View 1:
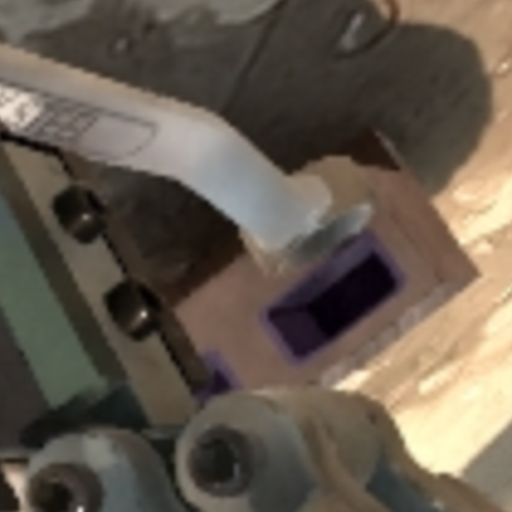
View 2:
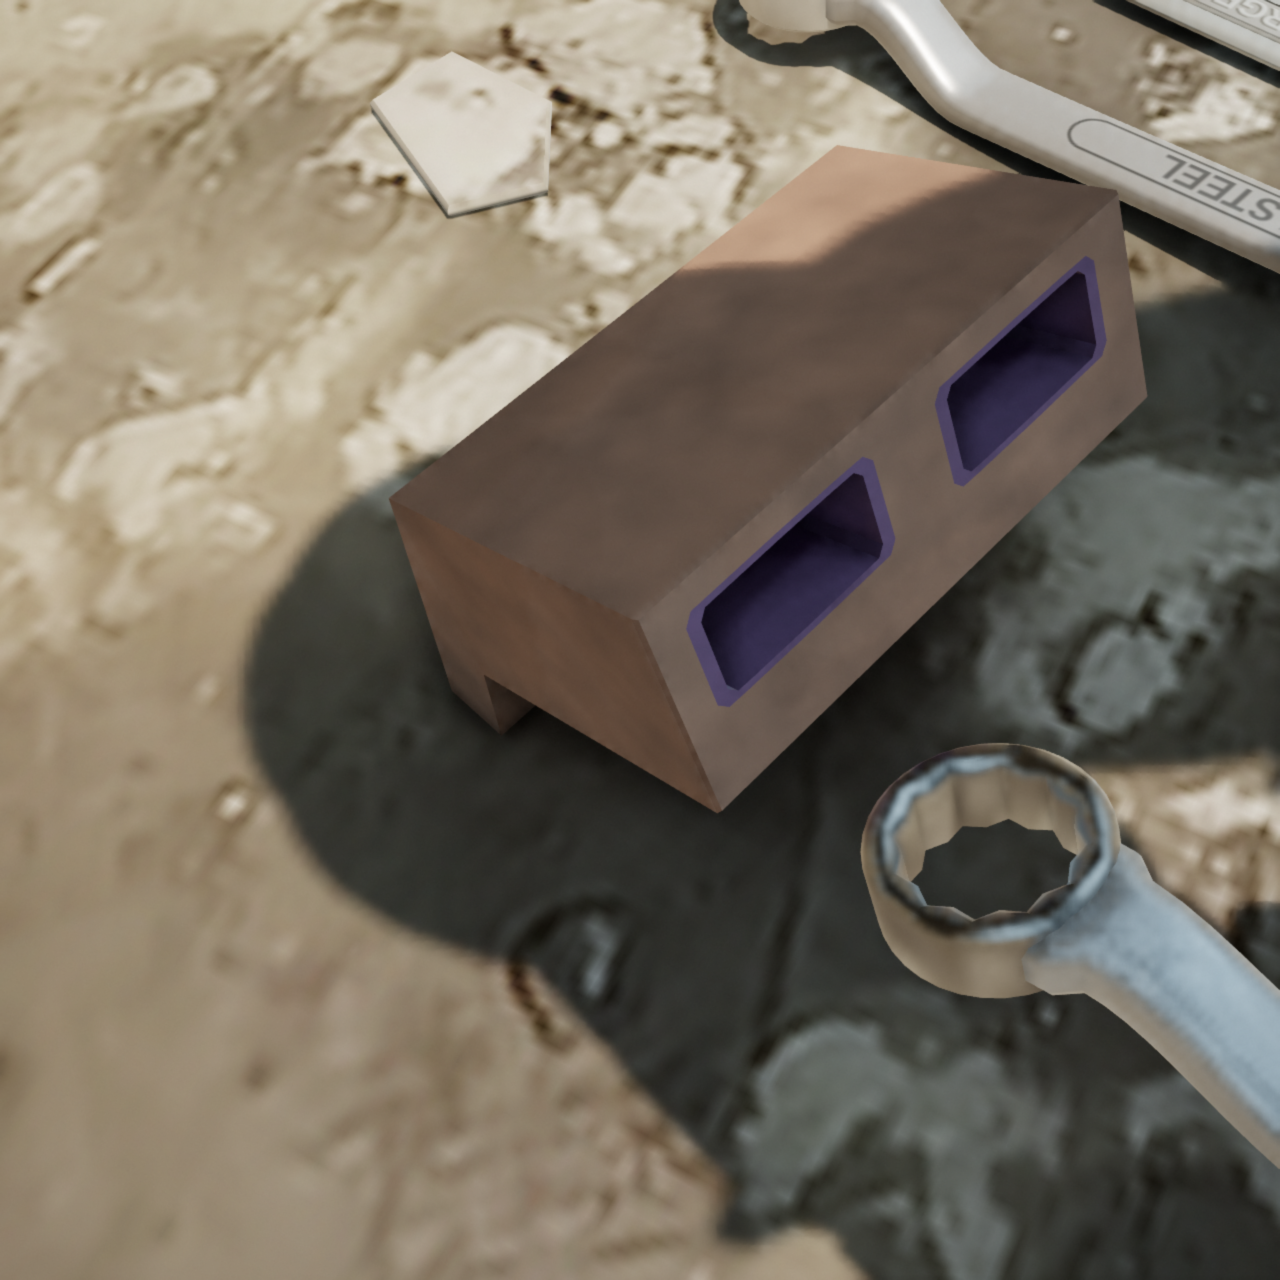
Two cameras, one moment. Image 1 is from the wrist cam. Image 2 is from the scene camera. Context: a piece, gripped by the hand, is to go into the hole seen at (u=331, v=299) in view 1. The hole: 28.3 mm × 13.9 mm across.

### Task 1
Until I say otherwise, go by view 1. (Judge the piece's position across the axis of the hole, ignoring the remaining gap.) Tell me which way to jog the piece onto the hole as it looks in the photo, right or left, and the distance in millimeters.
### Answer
Left, 7.5 millimeters

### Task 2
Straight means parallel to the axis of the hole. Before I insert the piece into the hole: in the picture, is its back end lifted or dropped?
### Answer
Lifted

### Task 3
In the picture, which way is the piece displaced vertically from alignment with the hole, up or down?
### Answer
Up

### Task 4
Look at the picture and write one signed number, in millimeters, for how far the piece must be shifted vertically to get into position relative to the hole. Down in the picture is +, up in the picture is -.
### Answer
+16.9 mm

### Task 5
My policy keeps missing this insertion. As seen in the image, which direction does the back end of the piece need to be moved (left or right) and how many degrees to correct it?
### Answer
Right, 3 degrees

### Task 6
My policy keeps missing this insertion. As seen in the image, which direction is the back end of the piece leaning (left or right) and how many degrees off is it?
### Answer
Left, 3 degrees
